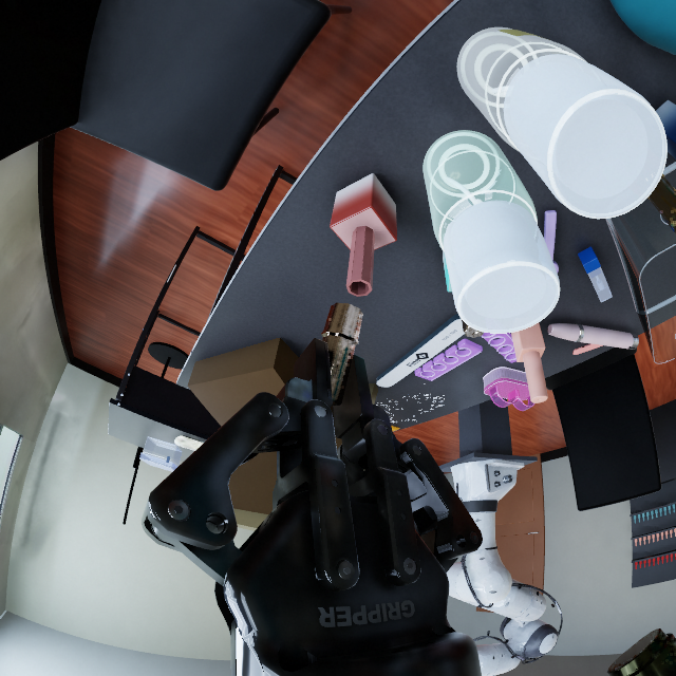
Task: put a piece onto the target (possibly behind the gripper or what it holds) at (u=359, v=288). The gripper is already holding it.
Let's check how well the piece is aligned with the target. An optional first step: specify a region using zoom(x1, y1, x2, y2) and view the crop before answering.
zoom(250, 270, 410, 430)
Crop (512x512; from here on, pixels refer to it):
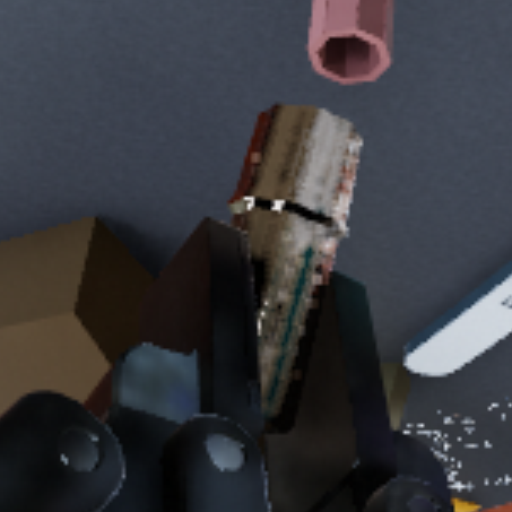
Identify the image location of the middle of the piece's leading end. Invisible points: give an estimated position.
x=310, y=128
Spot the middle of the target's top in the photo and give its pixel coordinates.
x=349, y=57
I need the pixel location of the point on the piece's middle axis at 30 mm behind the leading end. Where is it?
x=265, y=307
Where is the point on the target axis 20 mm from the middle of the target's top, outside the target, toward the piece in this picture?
x=340, y=157
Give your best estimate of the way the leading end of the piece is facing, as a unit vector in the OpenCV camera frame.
[0.23, -0.92, 0.31]
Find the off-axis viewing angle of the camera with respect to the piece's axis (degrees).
67°
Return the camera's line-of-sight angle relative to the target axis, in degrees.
48°
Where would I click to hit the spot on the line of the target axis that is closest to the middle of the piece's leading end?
x=345, y=104
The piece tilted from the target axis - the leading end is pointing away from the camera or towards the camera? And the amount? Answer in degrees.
Towards, 14°
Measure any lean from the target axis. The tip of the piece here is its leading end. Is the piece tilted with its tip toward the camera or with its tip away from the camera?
It's tilted 14° with its tip toward the camera.
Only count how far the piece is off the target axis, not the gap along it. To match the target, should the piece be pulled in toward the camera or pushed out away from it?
Pulled in
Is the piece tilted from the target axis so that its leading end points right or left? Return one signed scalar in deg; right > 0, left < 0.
7
